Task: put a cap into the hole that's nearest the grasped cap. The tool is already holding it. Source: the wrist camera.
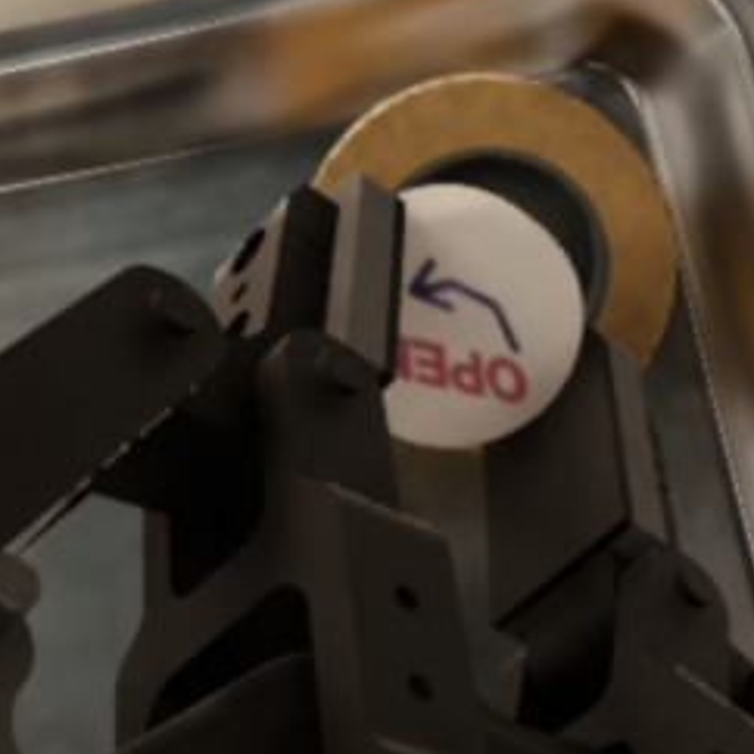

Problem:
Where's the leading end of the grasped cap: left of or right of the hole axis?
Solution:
left
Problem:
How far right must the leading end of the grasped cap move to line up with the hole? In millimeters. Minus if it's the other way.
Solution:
8.7
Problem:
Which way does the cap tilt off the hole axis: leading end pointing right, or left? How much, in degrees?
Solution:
left, 13 degrees
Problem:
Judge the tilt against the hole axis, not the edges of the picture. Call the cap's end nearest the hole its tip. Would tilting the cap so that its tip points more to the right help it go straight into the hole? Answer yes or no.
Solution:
yes
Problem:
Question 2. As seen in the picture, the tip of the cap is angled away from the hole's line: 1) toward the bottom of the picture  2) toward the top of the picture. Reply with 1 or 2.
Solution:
2
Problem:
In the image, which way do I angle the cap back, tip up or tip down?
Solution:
Tip down
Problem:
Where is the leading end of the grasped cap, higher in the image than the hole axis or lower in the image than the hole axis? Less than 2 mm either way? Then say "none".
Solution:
none
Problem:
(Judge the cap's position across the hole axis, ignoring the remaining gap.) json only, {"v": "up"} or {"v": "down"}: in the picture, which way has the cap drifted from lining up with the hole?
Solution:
{"v": "up"}
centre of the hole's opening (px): x=486, y=269
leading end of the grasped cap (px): x=436, y=305
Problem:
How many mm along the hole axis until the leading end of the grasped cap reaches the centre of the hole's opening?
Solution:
Hard to tell from nearly end-on: about 31 to 57 mm. A look from the side would settle it.
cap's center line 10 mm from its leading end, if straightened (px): x=439, y=319
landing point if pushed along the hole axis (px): x=428, y=264
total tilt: 15 degrees
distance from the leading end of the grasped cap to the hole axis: 8.8 mm
